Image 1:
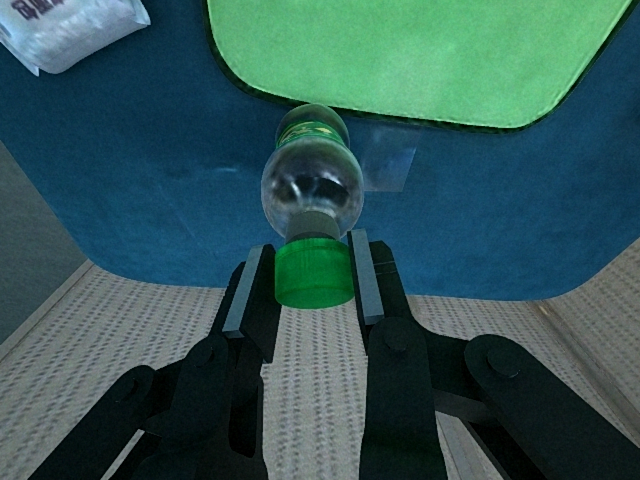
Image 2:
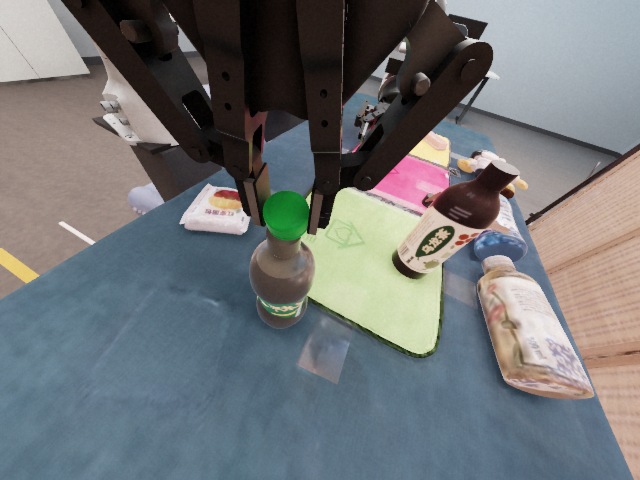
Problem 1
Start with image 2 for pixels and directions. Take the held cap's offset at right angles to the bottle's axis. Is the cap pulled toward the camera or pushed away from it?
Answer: pushed

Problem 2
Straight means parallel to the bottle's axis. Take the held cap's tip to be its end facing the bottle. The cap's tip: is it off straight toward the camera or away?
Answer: Away, by 20°.

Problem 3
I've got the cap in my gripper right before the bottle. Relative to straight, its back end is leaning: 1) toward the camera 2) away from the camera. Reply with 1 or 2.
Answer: 1

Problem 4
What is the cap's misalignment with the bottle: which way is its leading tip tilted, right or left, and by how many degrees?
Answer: Right, 6 degrees

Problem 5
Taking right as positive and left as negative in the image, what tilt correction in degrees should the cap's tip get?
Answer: -6°

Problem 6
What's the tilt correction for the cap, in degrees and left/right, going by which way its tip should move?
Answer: 6° left

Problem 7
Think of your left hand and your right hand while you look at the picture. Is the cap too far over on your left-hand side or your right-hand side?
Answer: It's too far over on the right-hand side.

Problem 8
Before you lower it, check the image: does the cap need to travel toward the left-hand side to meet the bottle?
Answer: Yes

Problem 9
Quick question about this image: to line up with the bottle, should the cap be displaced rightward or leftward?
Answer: It should be displaced leftward.
